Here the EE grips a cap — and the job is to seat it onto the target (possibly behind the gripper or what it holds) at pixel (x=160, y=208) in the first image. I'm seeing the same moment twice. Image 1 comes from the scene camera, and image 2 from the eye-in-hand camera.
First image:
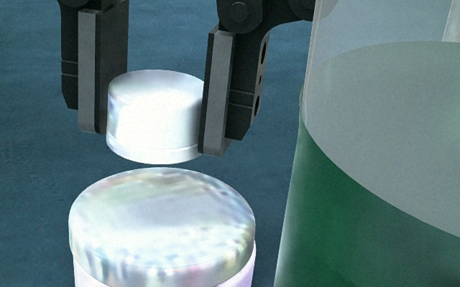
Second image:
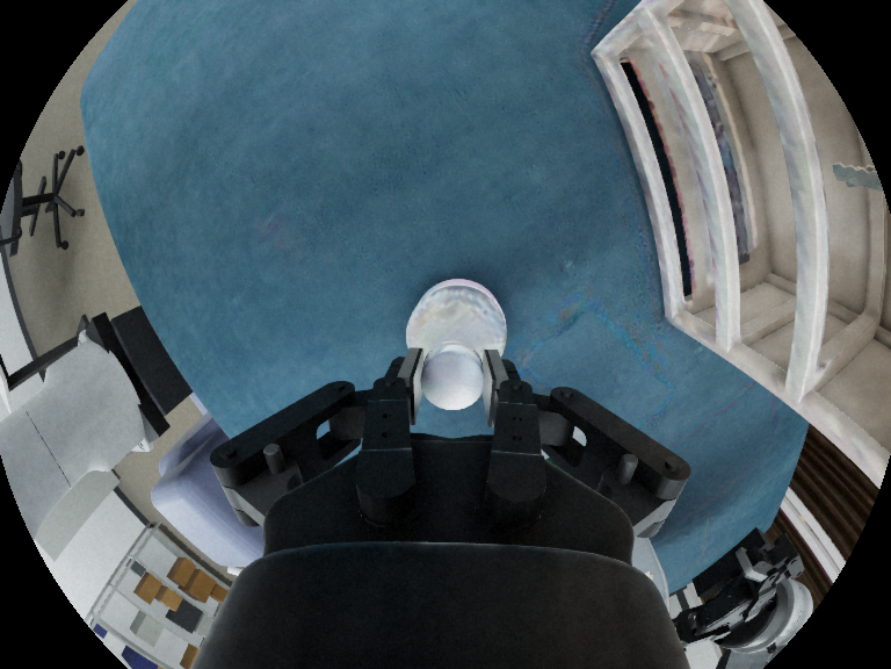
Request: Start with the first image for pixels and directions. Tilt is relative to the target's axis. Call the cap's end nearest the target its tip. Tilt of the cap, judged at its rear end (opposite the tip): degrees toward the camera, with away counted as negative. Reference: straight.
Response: -5°
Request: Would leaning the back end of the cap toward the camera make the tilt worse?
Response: No
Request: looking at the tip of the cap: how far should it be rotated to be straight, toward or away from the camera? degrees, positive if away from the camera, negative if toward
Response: +5°
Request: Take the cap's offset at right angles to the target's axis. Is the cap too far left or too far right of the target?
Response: left
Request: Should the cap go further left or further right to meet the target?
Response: right
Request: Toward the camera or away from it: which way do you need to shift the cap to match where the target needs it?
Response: Away
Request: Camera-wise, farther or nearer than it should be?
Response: Nearer
